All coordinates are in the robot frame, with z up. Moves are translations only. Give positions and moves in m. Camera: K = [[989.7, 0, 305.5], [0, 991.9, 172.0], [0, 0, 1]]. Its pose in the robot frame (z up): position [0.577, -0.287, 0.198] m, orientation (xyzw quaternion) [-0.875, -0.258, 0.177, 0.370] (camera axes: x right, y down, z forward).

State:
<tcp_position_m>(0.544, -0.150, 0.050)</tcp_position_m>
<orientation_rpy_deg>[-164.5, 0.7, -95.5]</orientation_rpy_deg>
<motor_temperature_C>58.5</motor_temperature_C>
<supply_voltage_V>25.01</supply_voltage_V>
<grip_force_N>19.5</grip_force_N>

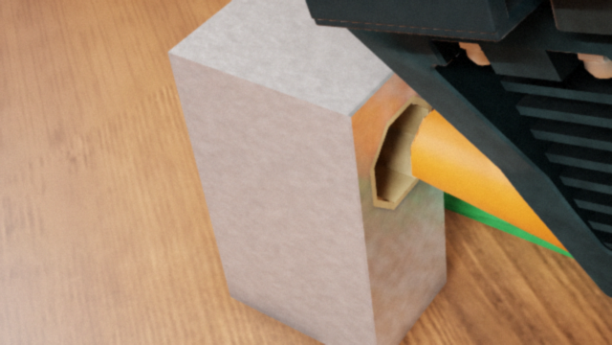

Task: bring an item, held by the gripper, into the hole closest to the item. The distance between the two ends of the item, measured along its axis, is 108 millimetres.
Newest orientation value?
[-164.5, 0.7, -95.5]
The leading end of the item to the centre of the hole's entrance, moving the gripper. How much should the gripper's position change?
(-0.002, -0.009, 0.002)
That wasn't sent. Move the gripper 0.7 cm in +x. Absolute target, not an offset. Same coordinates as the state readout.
(0.551, -0.150, 0.050)
